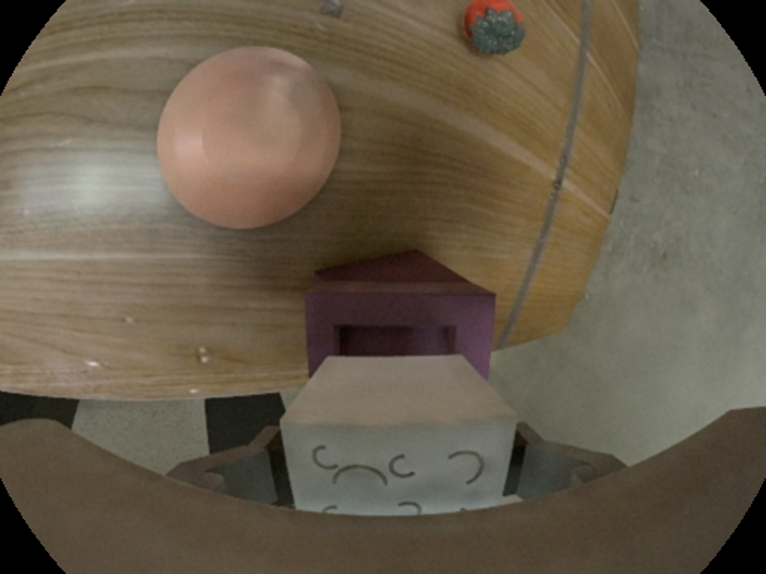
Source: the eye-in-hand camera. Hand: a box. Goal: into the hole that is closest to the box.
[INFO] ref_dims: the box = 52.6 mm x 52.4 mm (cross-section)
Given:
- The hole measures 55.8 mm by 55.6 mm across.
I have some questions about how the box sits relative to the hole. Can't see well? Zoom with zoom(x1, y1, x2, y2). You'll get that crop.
zoom(160, 184, 550, 574)
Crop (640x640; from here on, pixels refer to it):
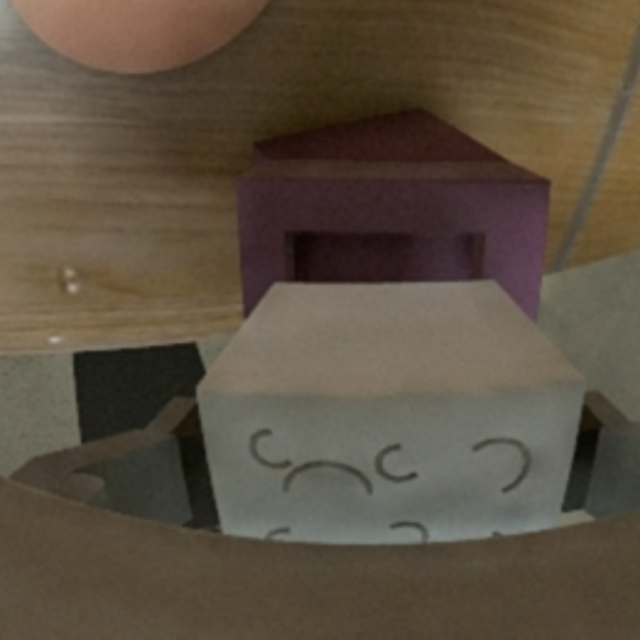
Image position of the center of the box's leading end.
(384, 382)
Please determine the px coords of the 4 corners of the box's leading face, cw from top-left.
(272, 281), (495, 278), (481, 460), (286, 463)
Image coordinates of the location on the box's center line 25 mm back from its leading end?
(387, 438)
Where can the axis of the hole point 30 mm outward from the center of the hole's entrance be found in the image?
(386, 380)
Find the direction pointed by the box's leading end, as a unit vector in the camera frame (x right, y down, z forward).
[0.02, -0.04, 1.00]
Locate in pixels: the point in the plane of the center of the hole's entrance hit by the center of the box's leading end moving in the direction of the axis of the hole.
(382, 337)
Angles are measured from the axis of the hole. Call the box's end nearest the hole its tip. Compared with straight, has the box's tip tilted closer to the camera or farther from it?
Farther from the camera.
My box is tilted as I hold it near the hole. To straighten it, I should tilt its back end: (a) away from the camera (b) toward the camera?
a
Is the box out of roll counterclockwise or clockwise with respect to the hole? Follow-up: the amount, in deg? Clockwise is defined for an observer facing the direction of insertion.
1° counterclockwise
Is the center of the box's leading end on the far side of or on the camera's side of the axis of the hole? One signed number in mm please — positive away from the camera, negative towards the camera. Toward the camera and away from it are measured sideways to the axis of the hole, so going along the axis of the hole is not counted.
4.2
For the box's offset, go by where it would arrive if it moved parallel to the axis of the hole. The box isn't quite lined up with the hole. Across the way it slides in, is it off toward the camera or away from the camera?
away
